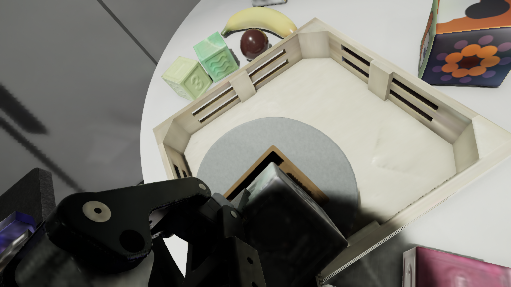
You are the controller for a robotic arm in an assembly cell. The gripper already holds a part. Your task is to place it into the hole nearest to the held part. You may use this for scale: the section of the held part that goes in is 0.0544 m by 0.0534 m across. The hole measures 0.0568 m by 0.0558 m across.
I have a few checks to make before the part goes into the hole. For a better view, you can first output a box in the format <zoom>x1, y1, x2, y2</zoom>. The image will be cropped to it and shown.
<zoom>170, 97, 360, 287</zoom>
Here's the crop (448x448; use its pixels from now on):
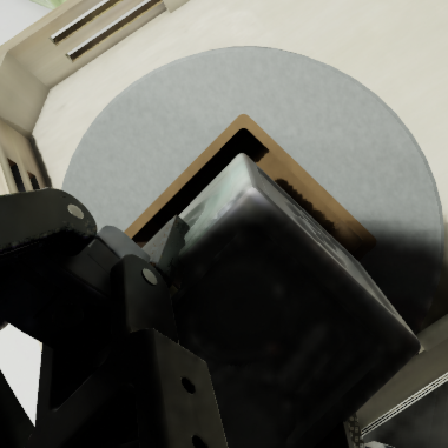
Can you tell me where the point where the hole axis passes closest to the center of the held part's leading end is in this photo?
(243, 253)
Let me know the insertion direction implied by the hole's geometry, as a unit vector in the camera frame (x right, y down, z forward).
[0.09, -0.13, 0.99]
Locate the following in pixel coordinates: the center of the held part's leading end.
(242, 267)
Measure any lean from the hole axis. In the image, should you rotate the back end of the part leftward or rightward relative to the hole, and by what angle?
Leftward, 3.7°
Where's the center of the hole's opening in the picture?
(244, 241)
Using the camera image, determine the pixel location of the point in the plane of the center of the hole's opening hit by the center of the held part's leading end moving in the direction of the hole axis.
(243, 254)
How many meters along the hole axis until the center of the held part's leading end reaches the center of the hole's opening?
0.010 m
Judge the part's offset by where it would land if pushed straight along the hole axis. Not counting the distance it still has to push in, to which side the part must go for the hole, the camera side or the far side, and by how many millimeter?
To the camera side, 5 mm.
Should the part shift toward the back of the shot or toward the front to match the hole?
Toward the front
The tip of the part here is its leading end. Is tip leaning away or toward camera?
away
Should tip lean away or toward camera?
toward
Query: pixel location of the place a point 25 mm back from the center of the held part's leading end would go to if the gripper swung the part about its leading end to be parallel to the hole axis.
(241, 304)
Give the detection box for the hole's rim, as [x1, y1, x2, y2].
[128, 125, 364, 351]
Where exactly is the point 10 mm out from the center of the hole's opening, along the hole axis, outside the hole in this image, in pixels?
(243, 252)
